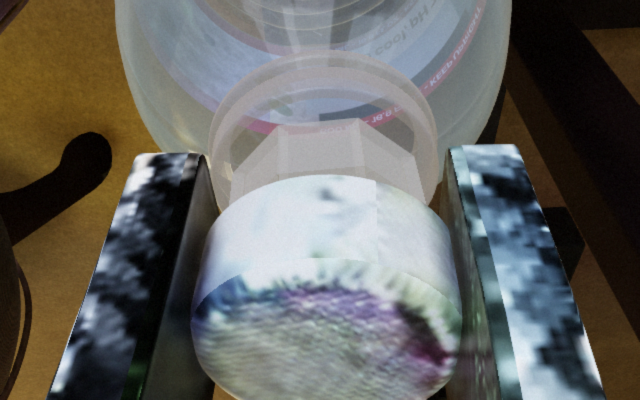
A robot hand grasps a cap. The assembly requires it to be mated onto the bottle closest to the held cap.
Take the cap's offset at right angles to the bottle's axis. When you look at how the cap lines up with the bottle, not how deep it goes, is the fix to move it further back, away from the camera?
No
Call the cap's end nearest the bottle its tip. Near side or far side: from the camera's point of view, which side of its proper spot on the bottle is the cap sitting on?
Far side
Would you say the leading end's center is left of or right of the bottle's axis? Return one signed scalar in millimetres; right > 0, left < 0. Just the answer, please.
-0.2
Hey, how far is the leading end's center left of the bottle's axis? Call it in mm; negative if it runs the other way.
0.2
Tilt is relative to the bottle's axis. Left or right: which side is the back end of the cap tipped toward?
Left
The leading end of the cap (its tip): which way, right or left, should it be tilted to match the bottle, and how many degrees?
Left, 4°
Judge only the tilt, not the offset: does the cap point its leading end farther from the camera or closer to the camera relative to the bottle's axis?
Farther
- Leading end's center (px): (329, 270)
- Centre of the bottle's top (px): (329, 241)
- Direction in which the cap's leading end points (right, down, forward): [0.03, -0.67, 0.74]
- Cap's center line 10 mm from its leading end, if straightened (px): (335, 353)
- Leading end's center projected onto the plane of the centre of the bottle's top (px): (328, 258)
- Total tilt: 4°
